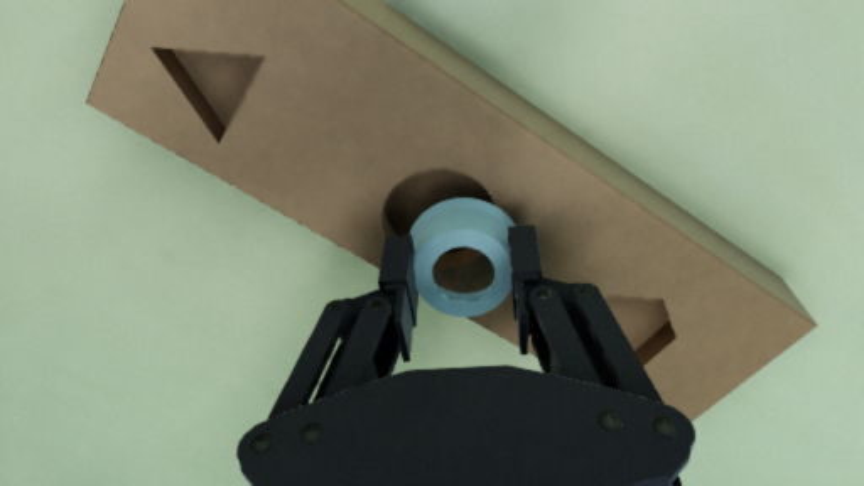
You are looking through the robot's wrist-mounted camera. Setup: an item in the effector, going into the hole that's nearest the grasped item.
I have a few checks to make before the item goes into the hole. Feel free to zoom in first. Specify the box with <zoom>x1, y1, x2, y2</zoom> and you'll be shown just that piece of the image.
<zoom>330, 110, 630, 410</zoom>
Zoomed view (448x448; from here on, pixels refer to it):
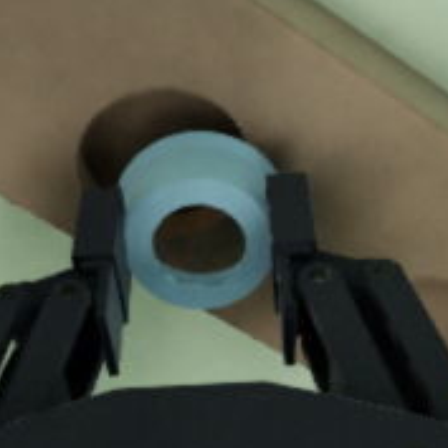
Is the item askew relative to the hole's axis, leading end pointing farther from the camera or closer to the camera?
Farther
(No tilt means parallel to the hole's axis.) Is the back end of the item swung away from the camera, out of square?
No
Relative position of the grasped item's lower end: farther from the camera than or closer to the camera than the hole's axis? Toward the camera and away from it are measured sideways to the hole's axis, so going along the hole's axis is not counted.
Farther
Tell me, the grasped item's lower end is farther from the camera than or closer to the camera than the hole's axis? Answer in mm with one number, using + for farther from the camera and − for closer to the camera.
+6.2
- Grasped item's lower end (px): [200, 209]
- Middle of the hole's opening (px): [162, 167]
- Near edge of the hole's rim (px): [164, 88]
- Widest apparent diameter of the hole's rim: 173 px
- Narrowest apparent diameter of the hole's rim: 149 px
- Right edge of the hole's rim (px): [249, 169]
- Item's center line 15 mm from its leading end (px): [198, 244]
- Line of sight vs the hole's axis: 30 deg
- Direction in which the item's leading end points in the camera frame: [0.06, -0.44, 0.90]
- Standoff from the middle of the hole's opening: 6.9 mm
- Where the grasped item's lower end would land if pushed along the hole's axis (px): [199, 192]
